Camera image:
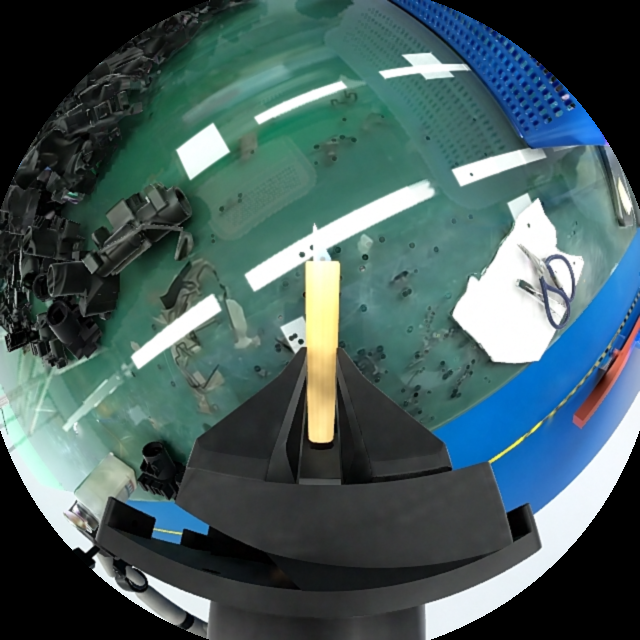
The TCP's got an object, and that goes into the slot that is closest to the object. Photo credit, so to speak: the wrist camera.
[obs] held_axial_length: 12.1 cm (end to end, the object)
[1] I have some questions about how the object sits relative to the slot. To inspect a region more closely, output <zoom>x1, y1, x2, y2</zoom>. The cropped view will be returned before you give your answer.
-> <zoom>260, 350, 370, 460</zoom>
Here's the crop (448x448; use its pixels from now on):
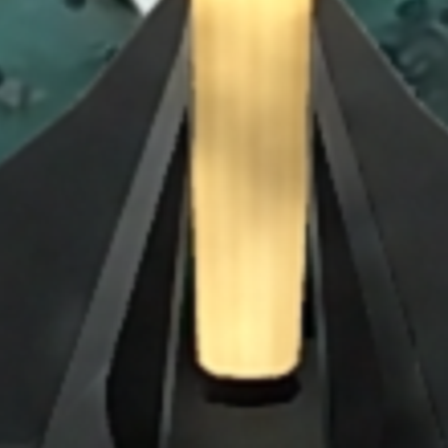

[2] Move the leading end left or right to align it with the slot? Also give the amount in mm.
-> Left, 0.1 mm

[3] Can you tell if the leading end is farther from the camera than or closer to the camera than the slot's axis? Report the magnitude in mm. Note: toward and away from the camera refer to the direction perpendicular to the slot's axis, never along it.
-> Farther, 2.2 mm

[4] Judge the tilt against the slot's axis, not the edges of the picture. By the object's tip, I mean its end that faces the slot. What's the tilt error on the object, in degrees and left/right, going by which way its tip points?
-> 1.6° left

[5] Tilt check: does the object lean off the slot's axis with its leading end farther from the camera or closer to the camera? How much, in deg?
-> Closer, 16.4°

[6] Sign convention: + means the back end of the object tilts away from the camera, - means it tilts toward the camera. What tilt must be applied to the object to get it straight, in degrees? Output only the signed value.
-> -16.4

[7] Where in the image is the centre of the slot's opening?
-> [248, 386]

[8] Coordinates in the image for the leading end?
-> [248, 366]

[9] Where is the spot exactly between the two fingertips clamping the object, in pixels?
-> [251, 26]

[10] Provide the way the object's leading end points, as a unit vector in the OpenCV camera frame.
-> [-0.01, 0.96, 0.26]

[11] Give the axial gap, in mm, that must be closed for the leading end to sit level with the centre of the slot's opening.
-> 2.6 mm

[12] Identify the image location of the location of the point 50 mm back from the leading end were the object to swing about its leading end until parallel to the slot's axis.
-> [242, 151]

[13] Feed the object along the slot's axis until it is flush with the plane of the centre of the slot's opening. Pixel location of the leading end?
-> [248, 374]

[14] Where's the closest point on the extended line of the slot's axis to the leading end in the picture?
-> [248, 379]
